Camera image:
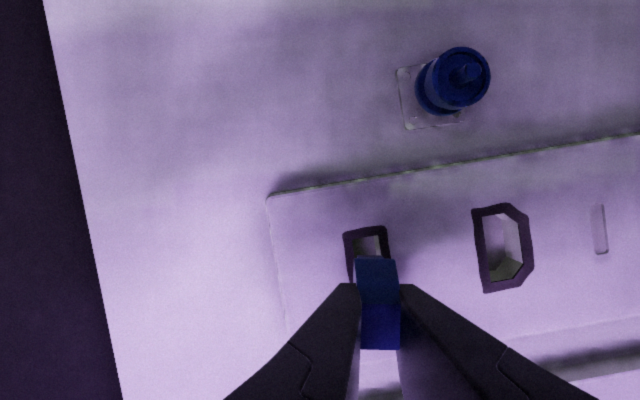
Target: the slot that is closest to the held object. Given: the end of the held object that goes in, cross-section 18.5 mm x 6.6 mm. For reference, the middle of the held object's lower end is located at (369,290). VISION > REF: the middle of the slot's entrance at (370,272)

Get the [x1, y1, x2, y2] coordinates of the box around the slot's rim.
[351, 234, 389, 309]
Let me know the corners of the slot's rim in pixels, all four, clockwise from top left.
(351,239), (378,234), (389,304), (362,309)
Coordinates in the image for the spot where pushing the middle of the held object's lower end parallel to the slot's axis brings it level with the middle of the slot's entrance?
(366,285)
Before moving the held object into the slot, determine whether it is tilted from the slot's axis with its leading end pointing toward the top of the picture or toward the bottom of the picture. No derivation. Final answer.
up
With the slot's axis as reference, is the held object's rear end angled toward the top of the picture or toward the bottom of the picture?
down
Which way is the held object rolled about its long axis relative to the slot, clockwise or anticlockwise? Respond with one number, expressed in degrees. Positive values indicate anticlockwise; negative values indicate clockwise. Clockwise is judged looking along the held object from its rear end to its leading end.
-10.3
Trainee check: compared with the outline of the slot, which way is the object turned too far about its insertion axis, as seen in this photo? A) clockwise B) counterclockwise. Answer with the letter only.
A
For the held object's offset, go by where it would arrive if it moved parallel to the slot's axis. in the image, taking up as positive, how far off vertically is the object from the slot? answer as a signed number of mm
-3.6 mm
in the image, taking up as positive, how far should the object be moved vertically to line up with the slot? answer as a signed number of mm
+3.6 mm
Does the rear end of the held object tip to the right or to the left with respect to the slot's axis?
left
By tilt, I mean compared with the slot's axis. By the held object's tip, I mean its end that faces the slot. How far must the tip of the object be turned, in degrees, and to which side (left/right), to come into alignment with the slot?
3.2 degrees, left
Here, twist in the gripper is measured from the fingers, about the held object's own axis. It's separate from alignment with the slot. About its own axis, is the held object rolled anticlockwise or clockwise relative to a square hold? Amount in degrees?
0.3 degrees clockwise
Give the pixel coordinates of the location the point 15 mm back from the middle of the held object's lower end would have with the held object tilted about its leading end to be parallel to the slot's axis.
(378,307)
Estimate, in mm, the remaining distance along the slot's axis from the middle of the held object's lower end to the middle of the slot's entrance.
Can't tell exactly when looking along the axis: probably 0 to 12 mm. A look from the side would settle it.
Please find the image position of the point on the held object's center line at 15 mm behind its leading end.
(374,309)
